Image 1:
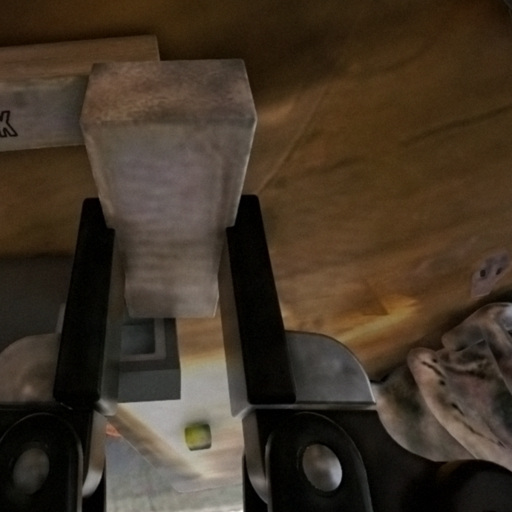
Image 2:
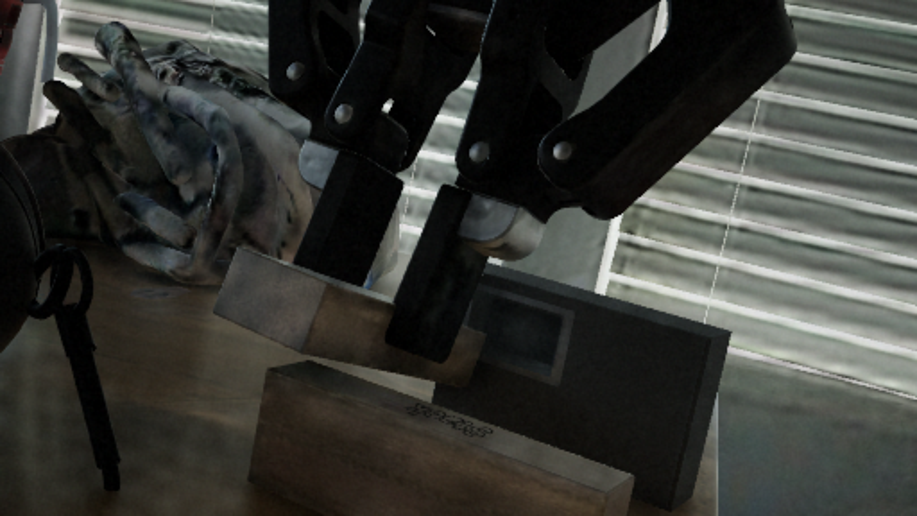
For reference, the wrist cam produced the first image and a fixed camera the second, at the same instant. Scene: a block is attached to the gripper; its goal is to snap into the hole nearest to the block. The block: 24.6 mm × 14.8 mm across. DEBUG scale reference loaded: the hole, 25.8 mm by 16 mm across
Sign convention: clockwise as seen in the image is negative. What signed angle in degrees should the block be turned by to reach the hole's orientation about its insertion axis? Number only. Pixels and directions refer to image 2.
4

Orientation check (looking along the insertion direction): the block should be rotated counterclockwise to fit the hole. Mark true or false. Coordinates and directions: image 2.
True

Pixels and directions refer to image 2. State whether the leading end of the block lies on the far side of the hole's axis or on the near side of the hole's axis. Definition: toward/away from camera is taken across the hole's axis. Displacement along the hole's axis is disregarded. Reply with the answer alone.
Far side

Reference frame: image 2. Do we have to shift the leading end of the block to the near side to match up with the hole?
Yes

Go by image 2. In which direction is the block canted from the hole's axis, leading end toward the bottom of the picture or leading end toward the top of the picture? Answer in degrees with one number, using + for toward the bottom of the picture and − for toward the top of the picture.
12

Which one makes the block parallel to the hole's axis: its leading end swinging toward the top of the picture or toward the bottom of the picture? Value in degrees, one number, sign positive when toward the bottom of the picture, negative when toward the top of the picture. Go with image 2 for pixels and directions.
-12

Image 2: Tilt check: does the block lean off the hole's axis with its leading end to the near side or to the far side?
Far side

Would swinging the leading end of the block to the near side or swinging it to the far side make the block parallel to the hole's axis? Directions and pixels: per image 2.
Near side
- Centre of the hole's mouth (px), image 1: x=109, y=329
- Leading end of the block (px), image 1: x=171, y=293
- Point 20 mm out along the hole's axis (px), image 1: x=101, y=284
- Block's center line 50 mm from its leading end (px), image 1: x=169, y=191
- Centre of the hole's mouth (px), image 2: x=512, y=332
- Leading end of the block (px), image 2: x=438, y=345
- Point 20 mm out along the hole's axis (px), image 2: x=473, y=340
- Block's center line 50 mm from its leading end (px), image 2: x=335, y=317
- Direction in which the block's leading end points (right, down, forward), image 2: [0.43, 0.20, 0.88]
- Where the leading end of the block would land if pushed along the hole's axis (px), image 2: x=444, y=344
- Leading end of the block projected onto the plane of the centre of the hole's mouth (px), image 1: x=171, y=300

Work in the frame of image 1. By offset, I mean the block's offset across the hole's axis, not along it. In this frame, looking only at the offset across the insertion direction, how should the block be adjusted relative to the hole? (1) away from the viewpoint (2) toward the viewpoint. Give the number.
2

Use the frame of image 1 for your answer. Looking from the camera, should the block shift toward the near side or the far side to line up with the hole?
Near side

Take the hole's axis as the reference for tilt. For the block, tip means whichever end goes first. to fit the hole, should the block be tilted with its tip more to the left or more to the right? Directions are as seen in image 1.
left
